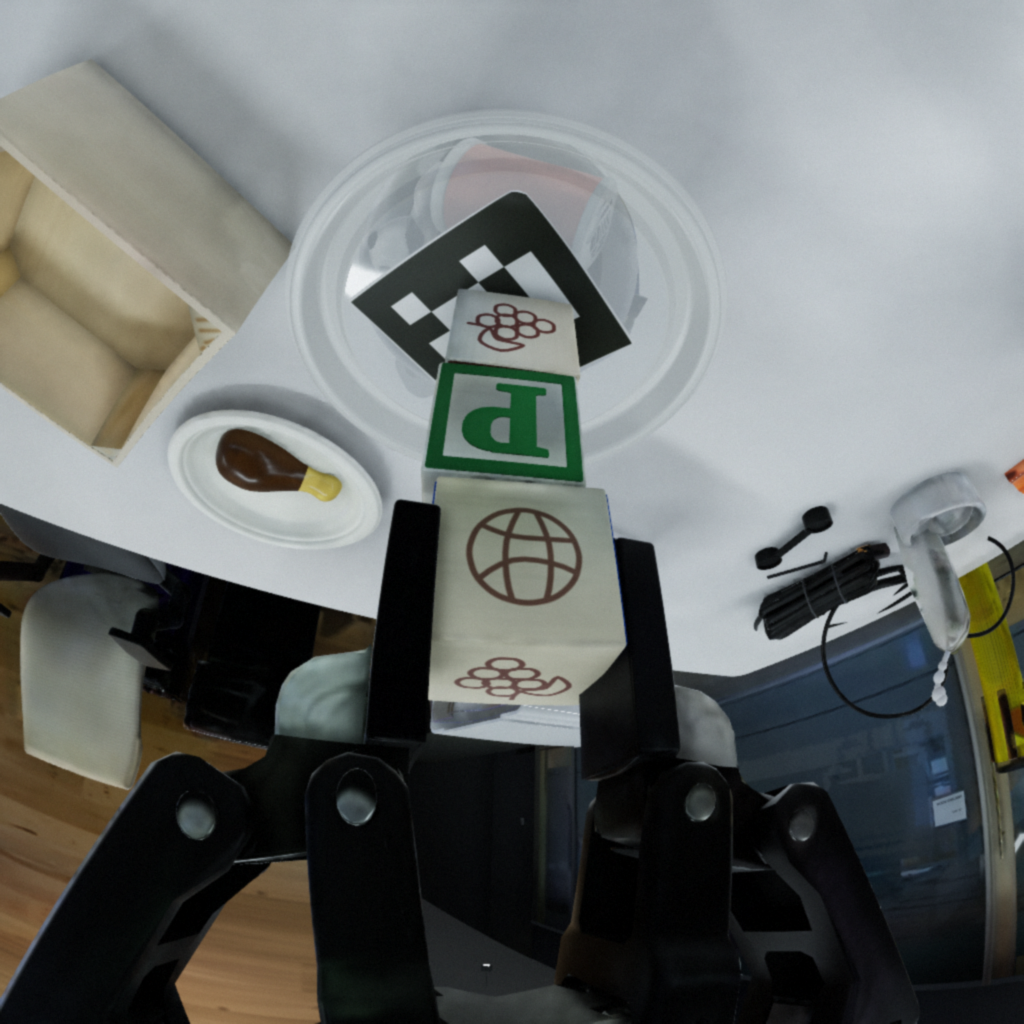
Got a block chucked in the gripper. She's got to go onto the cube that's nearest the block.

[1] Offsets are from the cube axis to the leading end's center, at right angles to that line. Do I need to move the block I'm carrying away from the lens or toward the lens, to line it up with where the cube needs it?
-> I need to move it away from the lens.
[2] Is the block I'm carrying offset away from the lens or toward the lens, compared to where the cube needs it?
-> It's offset toward the lens.
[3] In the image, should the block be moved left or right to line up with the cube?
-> Left
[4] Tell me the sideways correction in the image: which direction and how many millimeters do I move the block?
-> Left, 3 mm
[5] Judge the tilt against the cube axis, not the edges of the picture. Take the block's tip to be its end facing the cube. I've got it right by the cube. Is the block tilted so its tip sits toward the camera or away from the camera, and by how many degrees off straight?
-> Tip away from the camera, 5.0°
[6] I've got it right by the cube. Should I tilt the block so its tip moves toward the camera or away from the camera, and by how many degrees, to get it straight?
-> Tip toward the camera, 5.0°
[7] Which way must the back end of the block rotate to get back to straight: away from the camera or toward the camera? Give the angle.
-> Away from the camera, 5.0°
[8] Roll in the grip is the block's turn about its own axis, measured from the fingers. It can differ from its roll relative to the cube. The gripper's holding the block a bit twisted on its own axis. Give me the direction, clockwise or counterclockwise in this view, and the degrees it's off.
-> Counterclockwise, 7.9°
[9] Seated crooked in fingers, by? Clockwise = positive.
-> -7.9°
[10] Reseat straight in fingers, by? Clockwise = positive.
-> +7.9°
